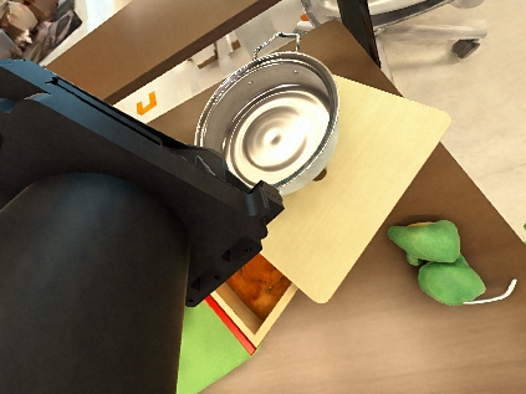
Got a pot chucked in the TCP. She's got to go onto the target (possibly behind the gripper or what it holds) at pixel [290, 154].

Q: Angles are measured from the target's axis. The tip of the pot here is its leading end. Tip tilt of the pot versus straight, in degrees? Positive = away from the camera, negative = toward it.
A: -10°
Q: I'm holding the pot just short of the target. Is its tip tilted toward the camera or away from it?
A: Toward the camera.
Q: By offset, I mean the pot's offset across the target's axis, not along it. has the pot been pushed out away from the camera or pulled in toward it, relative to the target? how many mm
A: pushed out away from the camera, 7 mm
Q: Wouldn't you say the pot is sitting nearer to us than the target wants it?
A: No
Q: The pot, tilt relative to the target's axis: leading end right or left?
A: right
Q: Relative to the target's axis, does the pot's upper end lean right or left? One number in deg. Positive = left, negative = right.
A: +11
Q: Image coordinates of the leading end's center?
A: (273, 138)
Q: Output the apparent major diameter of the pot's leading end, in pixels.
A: 122
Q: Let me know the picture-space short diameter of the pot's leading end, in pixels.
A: 97
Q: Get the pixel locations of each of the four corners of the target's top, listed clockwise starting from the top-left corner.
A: (270, 52), (458, 115), (322, 309), (178, 180)
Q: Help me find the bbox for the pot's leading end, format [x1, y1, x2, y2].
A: [226, 87, 337, 196]
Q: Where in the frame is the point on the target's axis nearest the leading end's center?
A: (285, 142)
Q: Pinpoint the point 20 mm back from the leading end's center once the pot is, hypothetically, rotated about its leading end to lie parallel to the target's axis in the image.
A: (267, 127)
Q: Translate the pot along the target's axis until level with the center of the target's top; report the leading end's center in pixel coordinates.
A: (280, 150)
